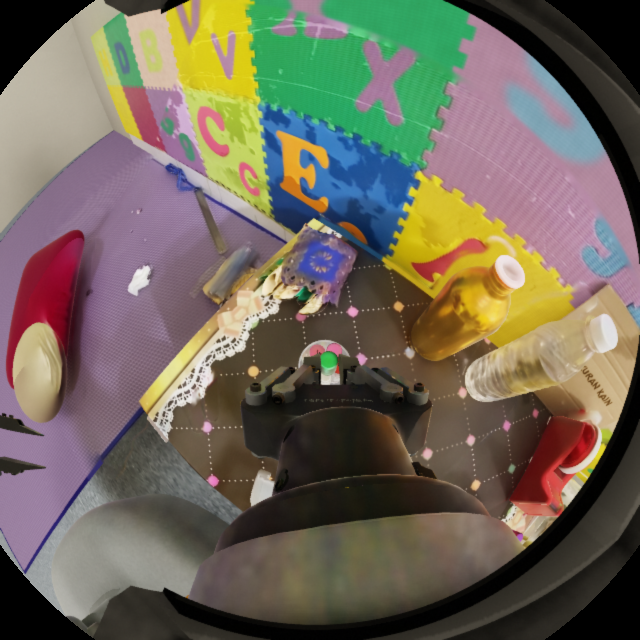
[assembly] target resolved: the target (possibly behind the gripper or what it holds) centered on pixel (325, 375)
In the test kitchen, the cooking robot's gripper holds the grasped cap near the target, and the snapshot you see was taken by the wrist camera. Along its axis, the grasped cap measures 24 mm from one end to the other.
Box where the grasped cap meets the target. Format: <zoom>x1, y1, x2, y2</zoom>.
<zoom>270, 320, 370, 420</zoom>
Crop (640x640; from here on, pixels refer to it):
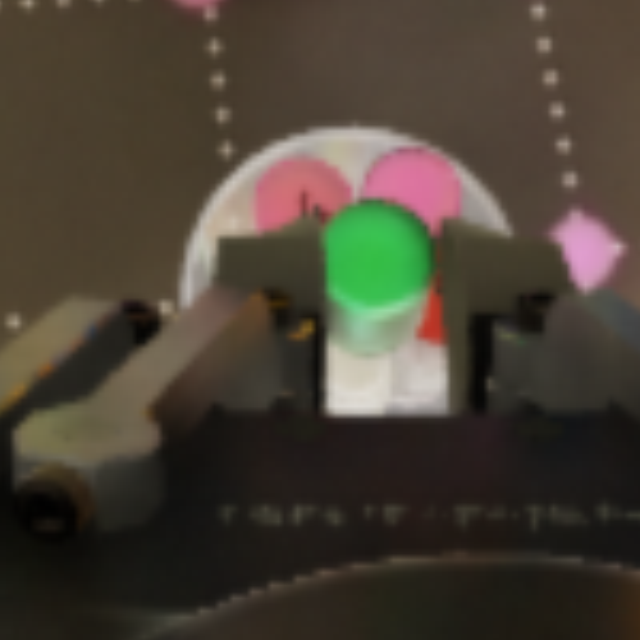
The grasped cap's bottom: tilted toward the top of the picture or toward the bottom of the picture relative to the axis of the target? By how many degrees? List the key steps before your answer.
Bottom at [368, 302]
20 mm back along its center line: [375, 261]
If it were straight, that would be at [376, 272]
The difference has a component of 11.2 px toward the top of the picture
At about 7.28 px/mm, that's 11.2 / 7.28 = 1.5 mm
Its upper end leans asin(1.5 / 20) = 4° that way, so its bottom points toward the bottom of the picture
Final answer: down, 4°
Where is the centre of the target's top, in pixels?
[356, 352]
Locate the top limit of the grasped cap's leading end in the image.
[368, 249]
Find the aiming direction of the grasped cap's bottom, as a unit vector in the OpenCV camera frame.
[-0.02, 0.44, 0.90]
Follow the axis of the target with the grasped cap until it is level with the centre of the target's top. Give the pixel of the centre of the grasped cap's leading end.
[358, 341]
